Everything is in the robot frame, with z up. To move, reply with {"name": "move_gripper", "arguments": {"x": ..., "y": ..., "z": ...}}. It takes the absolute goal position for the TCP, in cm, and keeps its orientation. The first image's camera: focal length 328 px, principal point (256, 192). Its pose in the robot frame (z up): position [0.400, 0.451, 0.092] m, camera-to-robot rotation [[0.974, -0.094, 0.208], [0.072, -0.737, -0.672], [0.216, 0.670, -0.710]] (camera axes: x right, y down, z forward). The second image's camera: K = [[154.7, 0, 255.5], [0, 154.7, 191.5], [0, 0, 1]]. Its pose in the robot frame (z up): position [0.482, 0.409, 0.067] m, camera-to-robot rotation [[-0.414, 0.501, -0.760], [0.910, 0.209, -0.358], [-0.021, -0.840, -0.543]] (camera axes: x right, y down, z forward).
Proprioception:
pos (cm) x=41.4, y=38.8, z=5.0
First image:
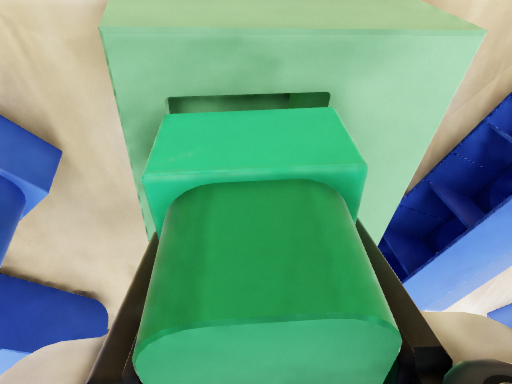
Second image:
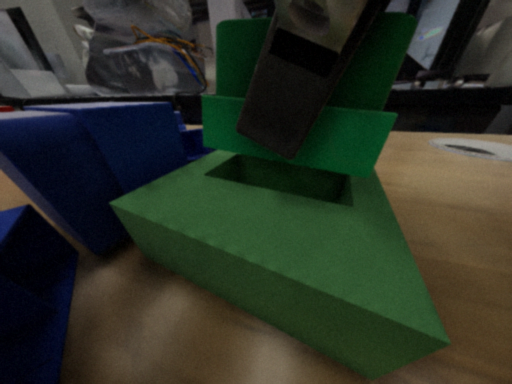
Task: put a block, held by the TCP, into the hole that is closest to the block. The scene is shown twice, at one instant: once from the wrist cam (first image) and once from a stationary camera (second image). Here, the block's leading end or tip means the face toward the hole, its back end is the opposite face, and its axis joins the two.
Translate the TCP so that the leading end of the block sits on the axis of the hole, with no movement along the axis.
{"name": "move_gripper", "arguments": {"x": 41.4, "y": 38.6, "z": 5.0}}

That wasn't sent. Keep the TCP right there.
{"name": "move_gripper", "arguments": {"x": 41.4, "y": 38.8, "z": 5.0}}
